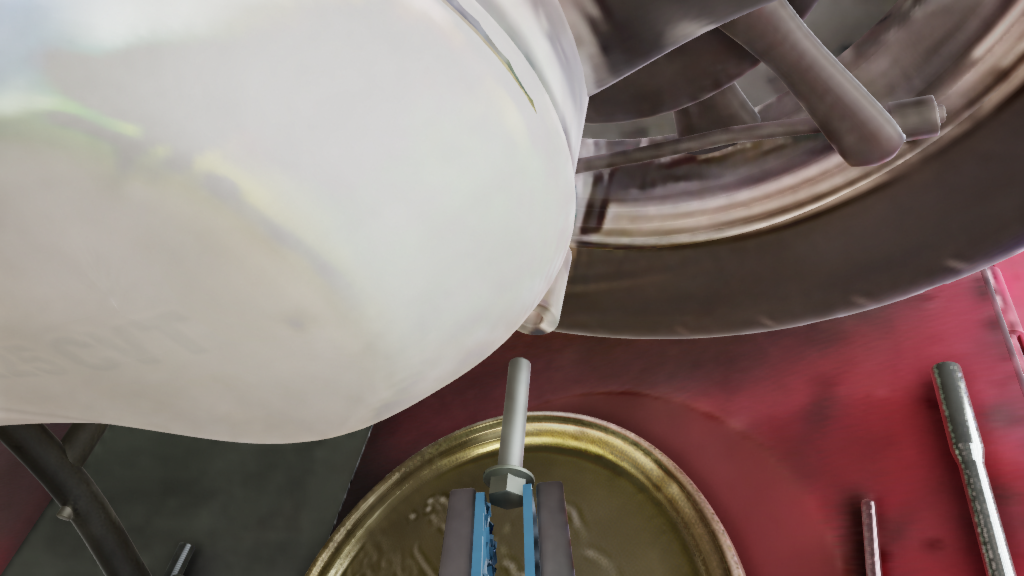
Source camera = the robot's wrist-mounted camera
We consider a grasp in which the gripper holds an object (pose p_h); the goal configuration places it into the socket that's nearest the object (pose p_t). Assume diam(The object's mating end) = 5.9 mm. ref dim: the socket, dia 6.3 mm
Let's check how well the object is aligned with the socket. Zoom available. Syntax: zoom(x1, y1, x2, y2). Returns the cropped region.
zoom(430, 280, 630, 480)
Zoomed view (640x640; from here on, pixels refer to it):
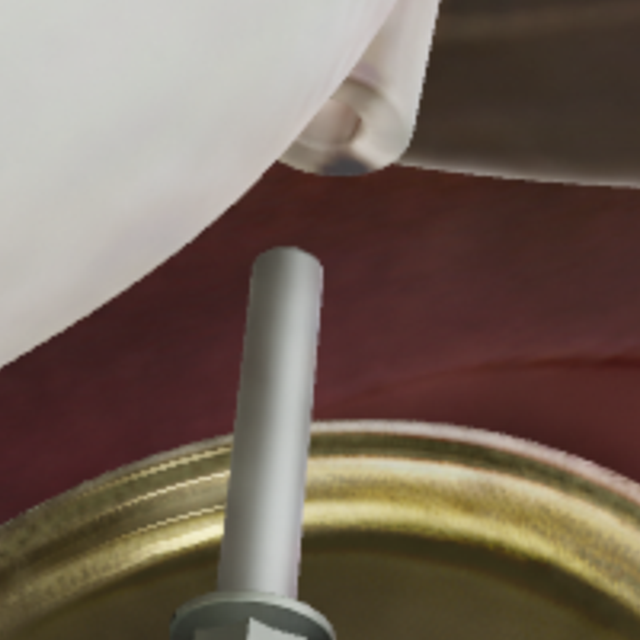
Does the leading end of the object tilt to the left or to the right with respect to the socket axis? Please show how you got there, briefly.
Leading end at (288, 265)
30 mm back along its center line: (257, 583)
If it were straight, that would be at (217, 590)
The difference has a component of 37.6 px to the right
At about 13.46 px/mm, that's 37.6 / 13.46 = 2.8 mm
Its rear end leans asin(2.8 / 30) = 5° that way, so its leading end points to the left
Answer: left
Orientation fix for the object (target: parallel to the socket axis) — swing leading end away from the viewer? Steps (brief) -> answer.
Leading end at (288, 265)
30 mm back along its center line: (257, 583)
If it were straight, that would be at (217, 590)
The difference has a component of 12.9 px toward the viewer
At about 6.13 px/mm, that's 12.9 / 6.13 = 2.1 mm
Its rear end leans asin(2.1 / 30) = 4° that way, so its leading end points away from the viewer
Answer: no
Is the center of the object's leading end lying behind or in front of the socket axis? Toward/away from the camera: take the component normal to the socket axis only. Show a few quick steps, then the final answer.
Leading end at (288, 265), socket at (323, 124)
Gap along the axis ≈ 11.8 mm
Pushed straight in, it lands at (312, 155)
Its miss has a component of 32.4 px away from the viewer
Scale that way ≈ 7.11 px/mm
Offset = 32.4 / 7.11 = 4.6 mm
Answer: behind
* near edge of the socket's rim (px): (328, 101)
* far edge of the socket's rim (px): (318, 147)
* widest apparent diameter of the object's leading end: 71 px
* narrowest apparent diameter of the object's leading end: 44 px
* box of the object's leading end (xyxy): [252, 243, 323, 287]
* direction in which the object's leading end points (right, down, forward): [0.08, -0.71, 0.70]
